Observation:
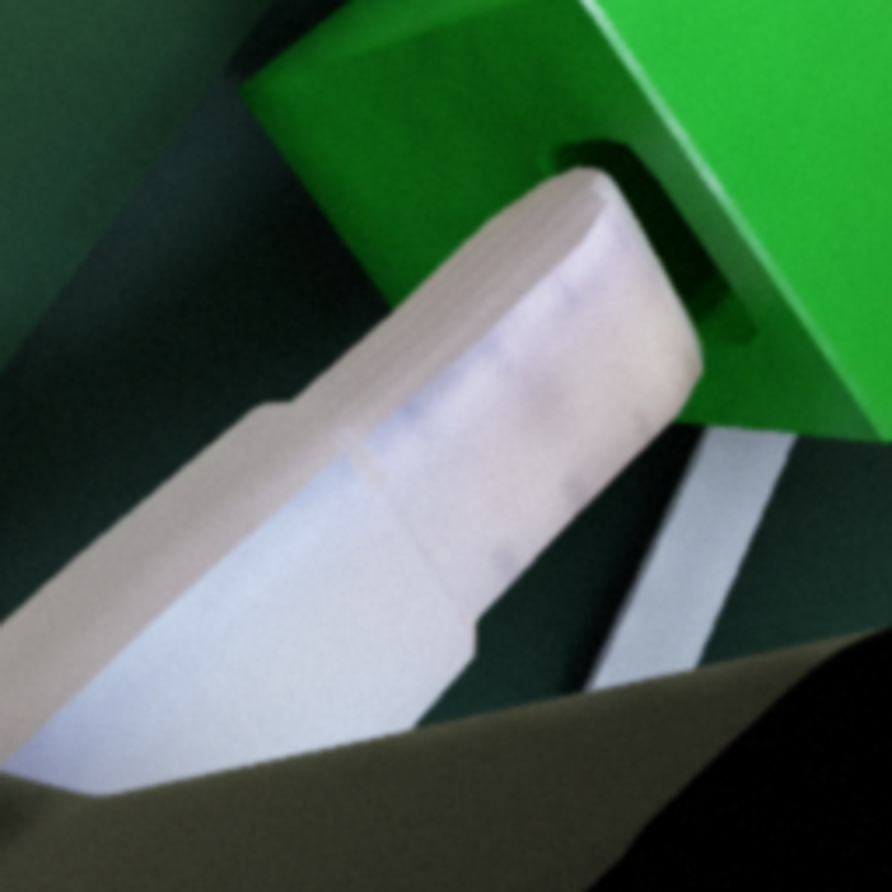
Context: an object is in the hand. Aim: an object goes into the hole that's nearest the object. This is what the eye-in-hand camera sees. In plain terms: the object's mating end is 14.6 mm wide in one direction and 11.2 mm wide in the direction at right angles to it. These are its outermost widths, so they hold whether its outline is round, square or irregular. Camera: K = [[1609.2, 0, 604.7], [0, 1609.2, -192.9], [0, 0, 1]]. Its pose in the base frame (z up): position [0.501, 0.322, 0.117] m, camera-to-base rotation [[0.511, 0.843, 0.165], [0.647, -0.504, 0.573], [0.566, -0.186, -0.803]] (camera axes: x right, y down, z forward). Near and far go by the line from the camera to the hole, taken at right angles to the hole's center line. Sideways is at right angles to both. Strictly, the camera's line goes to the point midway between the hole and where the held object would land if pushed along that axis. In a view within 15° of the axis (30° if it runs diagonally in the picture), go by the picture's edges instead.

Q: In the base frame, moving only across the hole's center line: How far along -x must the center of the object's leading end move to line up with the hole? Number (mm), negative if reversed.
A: -0.7

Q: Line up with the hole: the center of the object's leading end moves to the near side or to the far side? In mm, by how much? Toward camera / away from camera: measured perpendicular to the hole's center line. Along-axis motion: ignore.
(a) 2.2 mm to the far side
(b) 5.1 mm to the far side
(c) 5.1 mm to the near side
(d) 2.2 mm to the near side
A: a

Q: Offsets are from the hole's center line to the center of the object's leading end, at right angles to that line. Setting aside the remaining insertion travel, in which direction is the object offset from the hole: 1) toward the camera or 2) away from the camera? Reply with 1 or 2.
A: 1

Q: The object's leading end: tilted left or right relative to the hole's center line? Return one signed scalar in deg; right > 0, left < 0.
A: 2

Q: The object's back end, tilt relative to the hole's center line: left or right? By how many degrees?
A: left, 2°

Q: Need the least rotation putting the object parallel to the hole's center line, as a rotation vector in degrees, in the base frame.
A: [-2, 0, 1]

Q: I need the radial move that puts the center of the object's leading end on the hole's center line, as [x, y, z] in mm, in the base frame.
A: [0.7, 0.0, -2.1]

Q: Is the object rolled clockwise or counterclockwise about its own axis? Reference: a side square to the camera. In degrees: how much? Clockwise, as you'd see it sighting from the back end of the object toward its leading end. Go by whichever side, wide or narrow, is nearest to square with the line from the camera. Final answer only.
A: clockwise, 30°

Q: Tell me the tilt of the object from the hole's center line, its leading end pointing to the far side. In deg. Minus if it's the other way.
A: -1

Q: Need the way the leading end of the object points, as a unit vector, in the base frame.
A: [0.02, 1.00, 0.03]

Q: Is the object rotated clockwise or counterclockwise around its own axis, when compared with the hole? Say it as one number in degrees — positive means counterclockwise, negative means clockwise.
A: -10

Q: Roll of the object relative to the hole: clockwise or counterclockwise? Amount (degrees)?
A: clockwise, 10°
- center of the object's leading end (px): [638, 258]
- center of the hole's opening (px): [644, 245]
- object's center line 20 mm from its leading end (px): [380, 509]
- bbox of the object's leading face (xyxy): [552, 161, 727, 358]
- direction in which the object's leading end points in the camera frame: [0.68, -0.49, 0.55]
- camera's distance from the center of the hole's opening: 10.0 cm
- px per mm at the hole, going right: 17.0
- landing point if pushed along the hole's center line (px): [659, 236]
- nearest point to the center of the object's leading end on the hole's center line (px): [624, 266]
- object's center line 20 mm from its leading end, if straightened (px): [390, 517]
